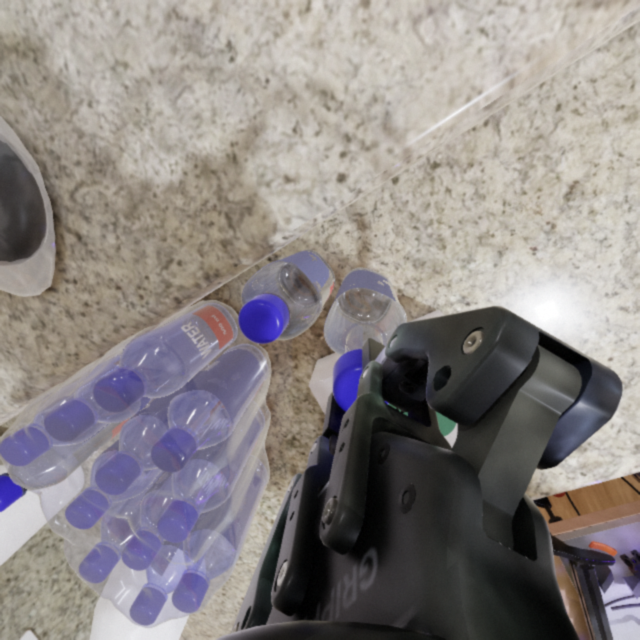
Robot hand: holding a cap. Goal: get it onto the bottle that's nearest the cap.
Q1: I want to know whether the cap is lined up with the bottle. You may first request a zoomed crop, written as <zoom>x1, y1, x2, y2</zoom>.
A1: <zoom>290, 320, 410, 440</zoom>
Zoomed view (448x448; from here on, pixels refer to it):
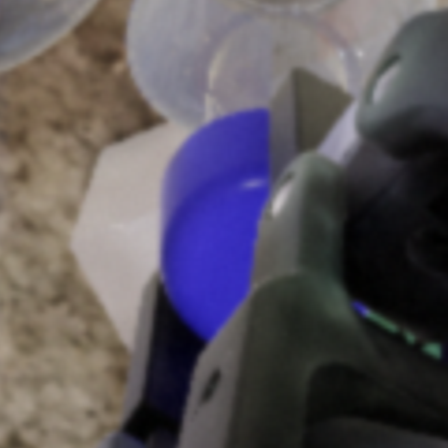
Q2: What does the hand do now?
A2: Swing the cap's tail end 5.3° left and 2.4° to the near side, pivoting on its leading end. Shift the cap 1.9 mm right. Then guide it straight on.
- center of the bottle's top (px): (276, 116)
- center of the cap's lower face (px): (262, 200)
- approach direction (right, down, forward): [0.14, -0.30, 0.94]
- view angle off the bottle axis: 23.6°
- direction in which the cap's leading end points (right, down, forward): [0.05, -0.34, 0.94]
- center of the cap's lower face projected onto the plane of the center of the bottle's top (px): (265, 117)
